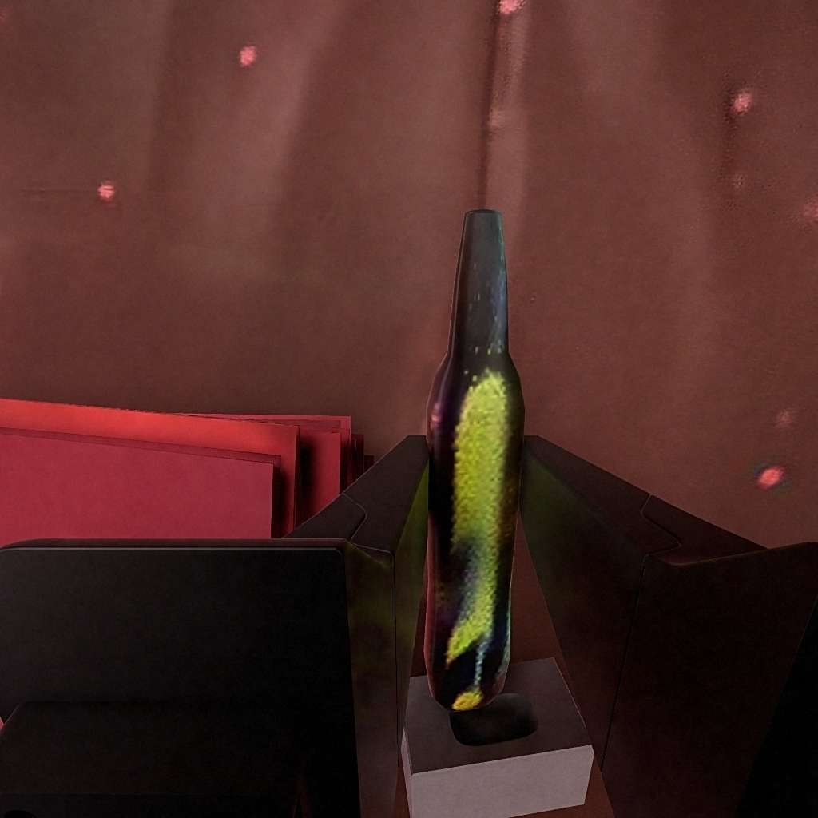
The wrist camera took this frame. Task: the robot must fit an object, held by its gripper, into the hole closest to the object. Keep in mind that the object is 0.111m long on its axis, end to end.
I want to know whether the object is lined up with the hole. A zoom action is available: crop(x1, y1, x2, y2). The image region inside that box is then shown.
crop(210, 370, 620, 780)
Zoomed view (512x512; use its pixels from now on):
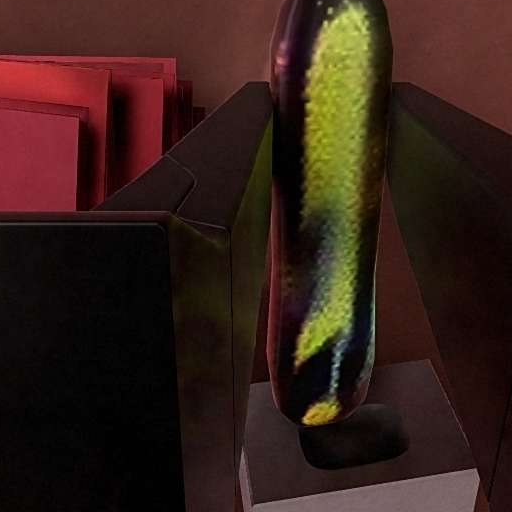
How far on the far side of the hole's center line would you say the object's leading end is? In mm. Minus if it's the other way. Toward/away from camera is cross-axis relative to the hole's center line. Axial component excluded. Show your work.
Leading end at [317, 416], hole at [354, 435]
Gap along the axis ≈ 3.7 mm
Pushed straight in, it lands at [317, 428]
Its miss has a component of 0.9 px away from the camera
Scale that way ≈ 4.77 px/mm
Offset = 0.9 / 4.77 = 0.2 mm
So: 0.2
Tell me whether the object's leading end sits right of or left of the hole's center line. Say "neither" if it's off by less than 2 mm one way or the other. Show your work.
Leading end at [317, 416], hole at [354, 435]
Gap along the axis ≈ 3.7 mm
Pushed straight in, it lands at [317, 428]
Its miss has a component of 37.0 px left
Scale that way ≈ 5.24 px/mm
Offset = 37.0 / 5.24 = 7.1 mm
So: Left
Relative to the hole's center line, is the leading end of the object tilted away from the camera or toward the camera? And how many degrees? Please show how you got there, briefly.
If it were straight, the object would be seen about 37° from end-on
It's seen about 41° from end-on
Its back end leans 41 - 37 = 4° away from the camera, so its leading end points toward the camera
So: Toward, 4 degrees
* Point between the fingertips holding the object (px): [314, 112]
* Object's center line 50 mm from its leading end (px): [327, 193]
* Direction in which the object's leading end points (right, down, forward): [0.01, 0.93, 0.36]
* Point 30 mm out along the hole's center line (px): [362, 320]
